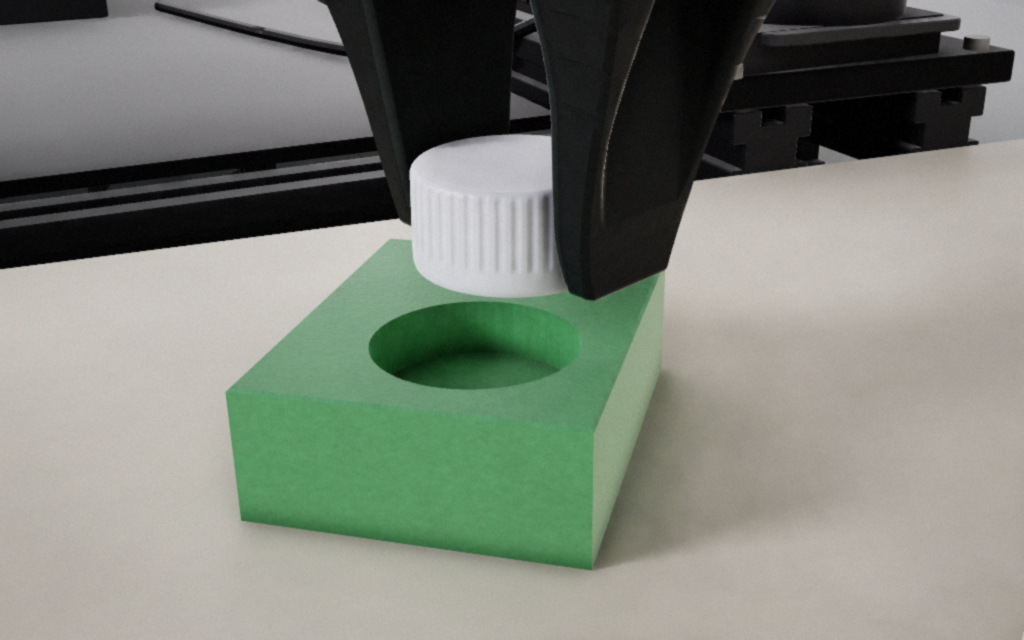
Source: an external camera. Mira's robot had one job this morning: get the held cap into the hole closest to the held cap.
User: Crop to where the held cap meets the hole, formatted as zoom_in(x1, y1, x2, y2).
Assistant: zoom_in(220, 50, 650, 480)
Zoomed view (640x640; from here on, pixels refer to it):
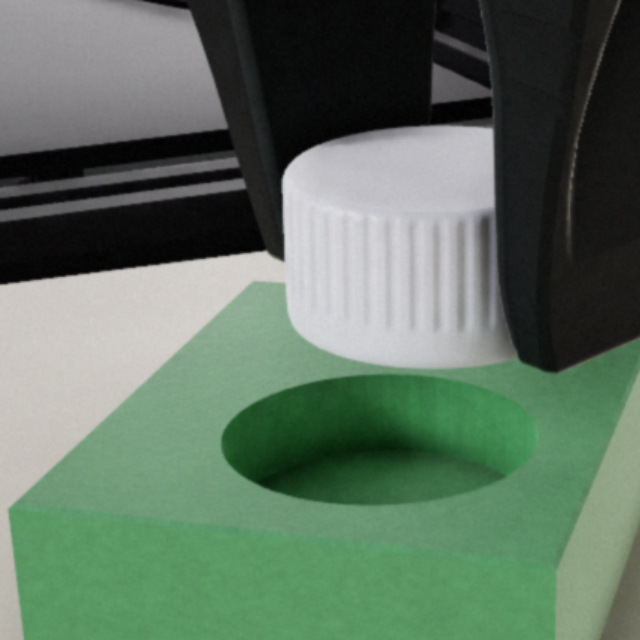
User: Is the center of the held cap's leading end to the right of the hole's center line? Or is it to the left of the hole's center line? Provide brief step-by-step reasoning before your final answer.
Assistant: Lower end at x=436, y=310, hole at x=380, y=434
Gap along the axis ≈ 12.8 mm
Pushed straight in, it lands at x=438, y=407
Its miss has a component of 58.9 px right
Scale that way ≈ 8.25 px/mm
Offset = 58.9 / 8.25 = 7.1 mm
So: right
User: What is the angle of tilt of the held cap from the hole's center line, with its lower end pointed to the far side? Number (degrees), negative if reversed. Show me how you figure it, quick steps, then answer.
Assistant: If it were straight, the held cap would be seen about 70° from end-on
It's seen about 68° from end-on
Its top leans 70 - 68 = 2° to the near side, so its lower end points to the far side
So: 2
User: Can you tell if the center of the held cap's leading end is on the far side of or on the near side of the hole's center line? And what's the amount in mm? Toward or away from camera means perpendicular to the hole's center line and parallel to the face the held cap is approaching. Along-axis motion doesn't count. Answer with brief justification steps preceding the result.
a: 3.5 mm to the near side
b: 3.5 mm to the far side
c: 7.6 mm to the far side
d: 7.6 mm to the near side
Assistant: Lower end at x=436, y=310, hole at x=380, y=434
Gap along the axis ≈ 12.8 mm
Pushed straight in, it lands at x=438, y=407
Its miss has a component of 25.3 px to the far side
Scale that way ≈ 3.34 px/mm
Offset = 25.3 / 3.34 = 7.6 mm
So: c
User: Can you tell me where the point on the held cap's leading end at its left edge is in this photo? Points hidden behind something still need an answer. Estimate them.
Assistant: x=288, y=313
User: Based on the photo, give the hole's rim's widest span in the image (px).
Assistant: 316 px
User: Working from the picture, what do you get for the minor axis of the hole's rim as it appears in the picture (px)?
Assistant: 130 px
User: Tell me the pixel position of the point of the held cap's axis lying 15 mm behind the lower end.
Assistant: x=435, y=190
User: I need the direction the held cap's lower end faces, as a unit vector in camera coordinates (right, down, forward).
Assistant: [0.01, 0.91, 0.42]
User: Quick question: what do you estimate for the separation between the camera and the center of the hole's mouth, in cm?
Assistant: 21.0 cm
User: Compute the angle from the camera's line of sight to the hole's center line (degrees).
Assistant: 66°
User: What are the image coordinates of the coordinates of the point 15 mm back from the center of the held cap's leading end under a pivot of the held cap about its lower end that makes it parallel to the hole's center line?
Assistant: x=435, y=189
